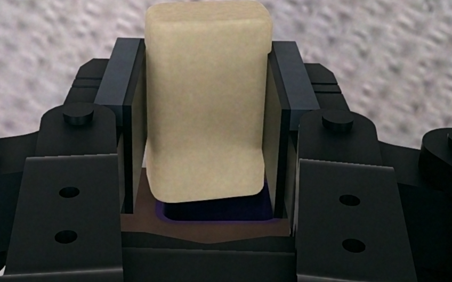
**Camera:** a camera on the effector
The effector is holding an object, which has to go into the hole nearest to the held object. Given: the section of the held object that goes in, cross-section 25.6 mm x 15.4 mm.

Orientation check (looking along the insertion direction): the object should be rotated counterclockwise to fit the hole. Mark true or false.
False

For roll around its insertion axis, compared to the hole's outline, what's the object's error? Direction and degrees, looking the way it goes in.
Counterclockwise 10.9°

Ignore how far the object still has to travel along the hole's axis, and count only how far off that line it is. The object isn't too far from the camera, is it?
No, it isn't.

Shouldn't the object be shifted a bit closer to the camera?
No

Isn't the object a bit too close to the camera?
Yes

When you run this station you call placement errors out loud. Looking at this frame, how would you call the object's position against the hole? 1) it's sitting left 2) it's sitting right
1

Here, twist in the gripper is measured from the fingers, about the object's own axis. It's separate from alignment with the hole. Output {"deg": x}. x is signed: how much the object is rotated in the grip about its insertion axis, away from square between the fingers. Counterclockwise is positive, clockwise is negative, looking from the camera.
{"deg": 11.5}
